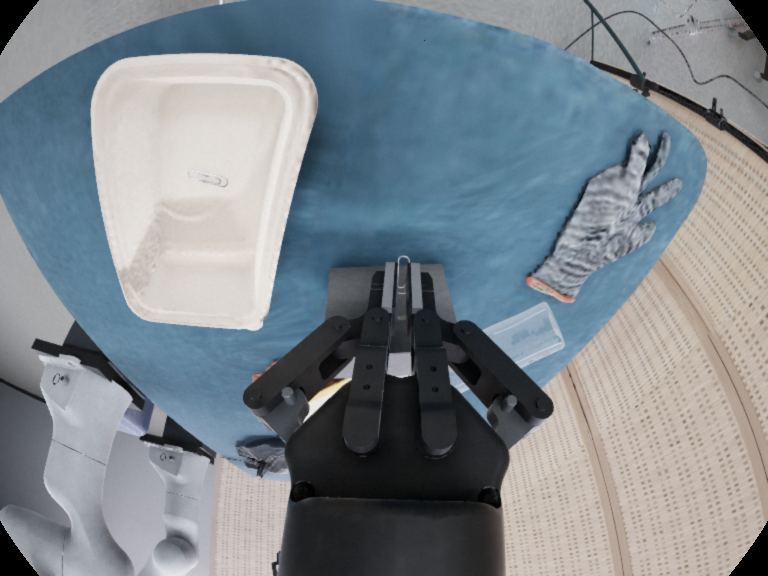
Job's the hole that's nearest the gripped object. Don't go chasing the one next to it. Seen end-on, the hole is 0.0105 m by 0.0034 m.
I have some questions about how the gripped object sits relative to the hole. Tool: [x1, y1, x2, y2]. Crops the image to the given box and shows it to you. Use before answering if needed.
[340, 240, 440, 340]
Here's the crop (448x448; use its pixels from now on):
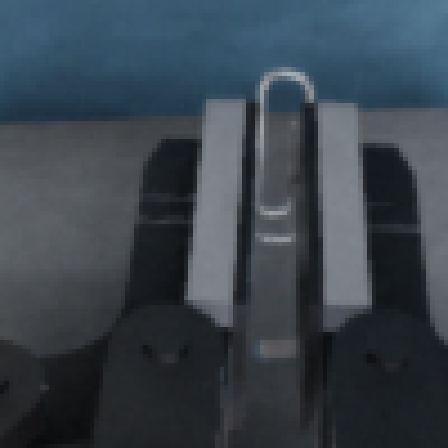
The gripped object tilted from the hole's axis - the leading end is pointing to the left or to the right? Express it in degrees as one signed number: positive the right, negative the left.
0
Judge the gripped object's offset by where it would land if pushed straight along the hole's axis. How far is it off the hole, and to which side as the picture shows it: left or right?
3.9 mm to the left
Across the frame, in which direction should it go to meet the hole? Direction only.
right
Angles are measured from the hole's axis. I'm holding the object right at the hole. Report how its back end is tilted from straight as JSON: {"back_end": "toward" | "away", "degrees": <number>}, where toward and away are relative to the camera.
{"back_end": "away", "degrees": 3}
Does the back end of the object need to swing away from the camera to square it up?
No
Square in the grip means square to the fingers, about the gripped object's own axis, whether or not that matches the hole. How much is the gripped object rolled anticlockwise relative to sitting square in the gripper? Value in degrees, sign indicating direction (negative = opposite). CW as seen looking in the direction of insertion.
-1
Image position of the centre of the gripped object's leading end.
[273, 241]
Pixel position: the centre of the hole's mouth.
[294, 348]
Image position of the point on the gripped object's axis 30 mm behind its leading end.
[283, 70]
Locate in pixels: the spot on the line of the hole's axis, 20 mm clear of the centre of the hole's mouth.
[301, 260]
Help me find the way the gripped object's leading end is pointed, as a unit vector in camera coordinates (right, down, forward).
[0.00, 0.72, 0.69]
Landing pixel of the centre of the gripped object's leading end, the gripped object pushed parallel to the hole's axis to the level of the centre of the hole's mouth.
[268, 337]
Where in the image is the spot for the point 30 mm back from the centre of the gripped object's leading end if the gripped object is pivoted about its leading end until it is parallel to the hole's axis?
[282, 78]
